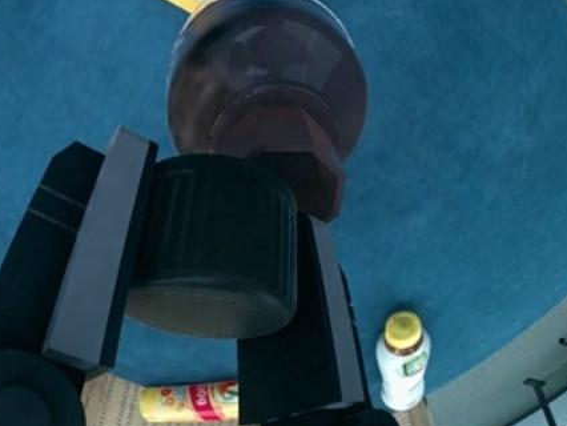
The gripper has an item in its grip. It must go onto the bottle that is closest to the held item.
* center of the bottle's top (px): [282, 198]
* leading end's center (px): [211, 210]
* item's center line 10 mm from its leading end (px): [205, 261]
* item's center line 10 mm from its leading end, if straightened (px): [207, 250]
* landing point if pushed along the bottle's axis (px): [213, 193]
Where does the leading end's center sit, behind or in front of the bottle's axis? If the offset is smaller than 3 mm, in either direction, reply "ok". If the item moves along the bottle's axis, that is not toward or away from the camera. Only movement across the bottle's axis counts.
ok
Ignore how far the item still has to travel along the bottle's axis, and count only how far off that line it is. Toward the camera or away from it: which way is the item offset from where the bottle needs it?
Toward
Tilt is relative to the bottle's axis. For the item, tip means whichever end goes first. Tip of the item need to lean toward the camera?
No
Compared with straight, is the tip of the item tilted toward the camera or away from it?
The tip is tilted 18° toward the camera.
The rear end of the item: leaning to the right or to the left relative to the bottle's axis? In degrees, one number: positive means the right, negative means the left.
-4
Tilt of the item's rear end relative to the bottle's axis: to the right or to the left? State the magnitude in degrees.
4 degrees left
